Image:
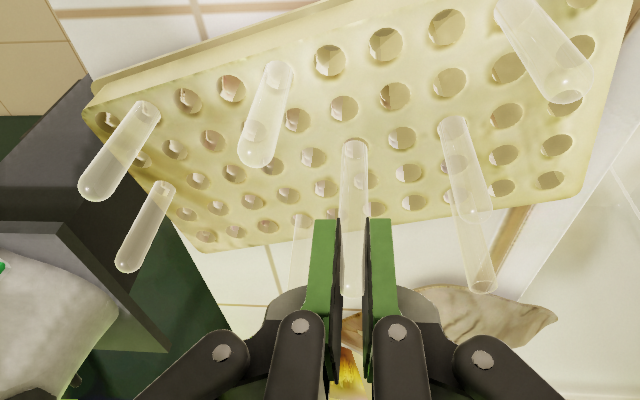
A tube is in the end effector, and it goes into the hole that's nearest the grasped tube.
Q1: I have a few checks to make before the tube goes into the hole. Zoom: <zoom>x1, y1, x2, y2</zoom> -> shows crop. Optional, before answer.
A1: <zoom>310, 100, 440, 230</zoom>
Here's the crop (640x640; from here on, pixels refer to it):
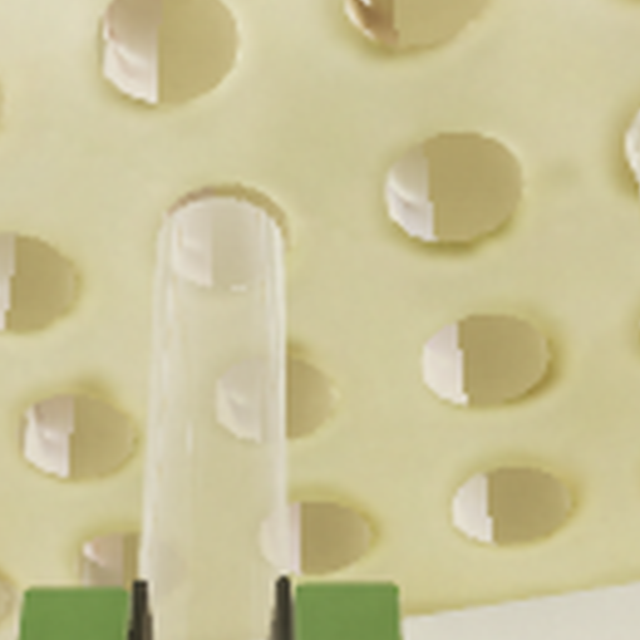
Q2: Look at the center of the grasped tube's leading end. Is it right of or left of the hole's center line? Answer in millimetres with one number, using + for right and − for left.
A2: -0.4
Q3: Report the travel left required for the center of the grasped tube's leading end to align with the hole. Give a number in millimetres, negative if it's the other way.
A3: -0.4
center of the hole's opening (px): [224, 236]
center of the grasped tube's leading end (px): [219, 243]
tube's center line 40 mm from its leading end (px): [213, 584]
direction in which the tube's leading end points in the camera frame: [0.07, -0.74, 0.67]
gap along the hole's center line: 3.4 mm
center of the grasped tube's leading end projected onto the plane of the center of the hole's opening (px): [220, 220]
